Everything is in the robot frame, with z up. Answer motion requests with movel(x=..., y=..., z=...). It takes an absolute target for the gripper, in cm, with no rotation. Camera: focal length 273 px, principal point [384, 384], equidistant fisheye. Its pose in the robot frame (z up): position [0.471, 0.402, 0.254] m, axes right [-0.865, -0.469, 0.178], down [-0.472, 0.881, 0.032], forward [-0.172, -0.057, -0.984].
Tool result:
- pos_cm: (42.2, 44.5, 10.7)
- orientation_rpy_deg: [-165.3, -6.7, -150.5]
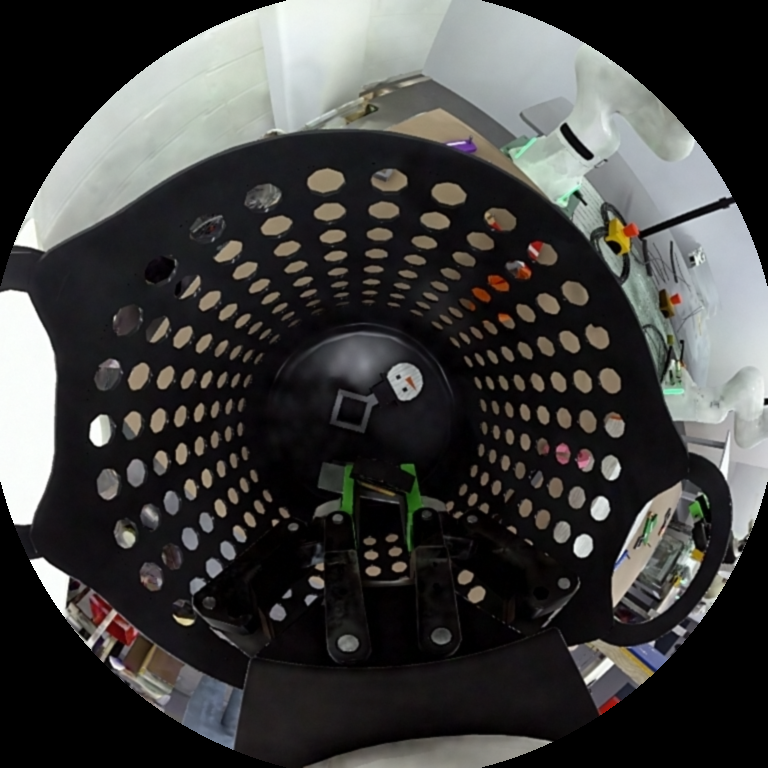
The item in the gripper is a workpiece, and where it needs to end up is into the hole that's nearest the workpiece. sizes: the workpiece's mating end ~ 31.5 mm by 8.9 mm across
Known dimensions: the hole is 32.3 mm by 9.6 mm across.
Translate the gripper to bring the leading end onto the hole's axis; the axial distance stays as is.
movel(x=42.2, y=44.5, z=10.7)
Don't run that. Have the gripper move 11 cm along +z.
movel(x=42.2, y=44.5, z=21.7)
